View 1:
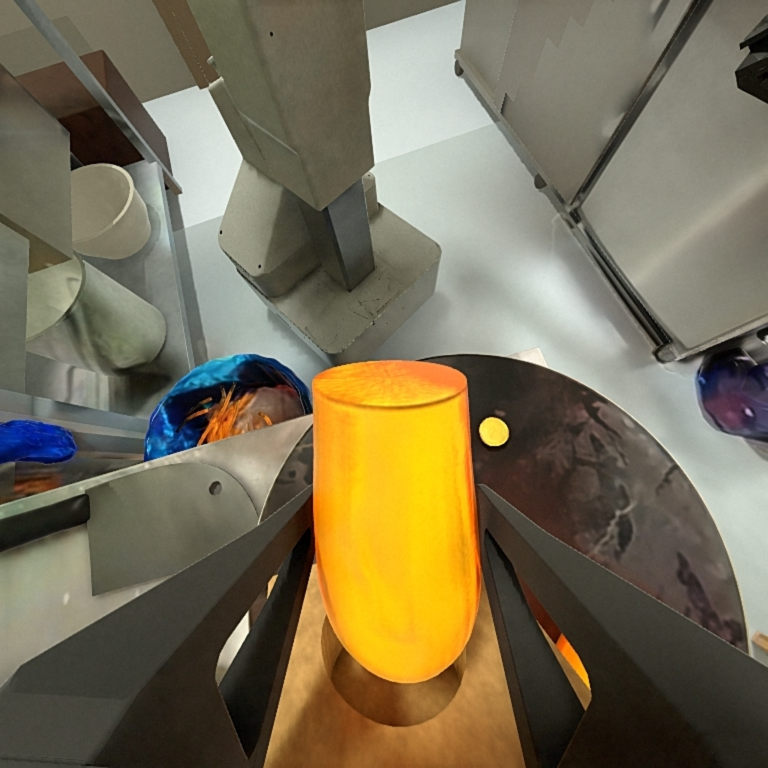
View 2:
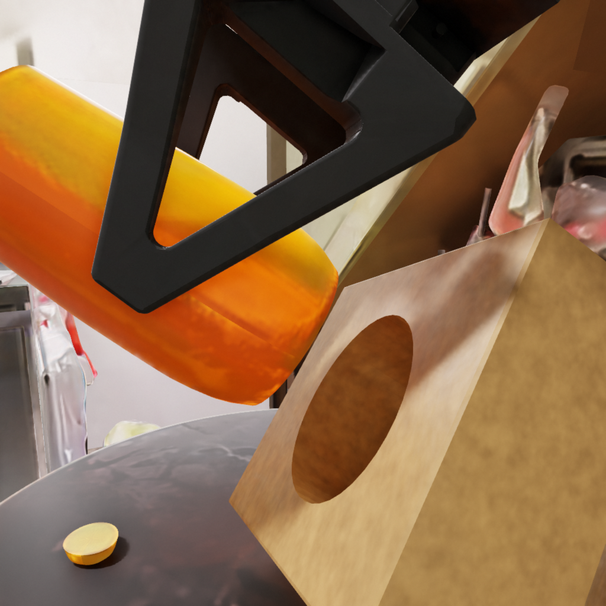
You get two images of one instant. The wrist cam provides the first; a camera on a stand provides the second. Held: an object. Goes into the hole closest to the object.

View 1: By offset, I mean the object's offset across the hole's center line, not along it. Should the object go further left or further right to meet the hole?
left

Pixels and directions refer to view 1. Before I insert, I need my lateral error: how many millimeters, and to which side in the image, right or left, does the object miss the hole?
3.7 mm, right

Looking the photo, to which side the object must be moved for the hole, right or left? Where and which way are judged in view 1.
Left

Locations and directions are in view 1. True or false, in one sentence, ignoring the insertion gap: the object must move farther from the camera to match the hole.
True, it must move farther from the camera.

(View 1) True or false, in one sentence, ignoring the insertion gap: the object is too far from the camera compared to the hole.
False, it is not too far from the camera.

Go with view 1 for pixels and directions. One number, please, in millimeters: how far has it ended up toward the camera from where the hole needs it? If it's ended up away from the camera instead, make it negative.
+7.9 mm
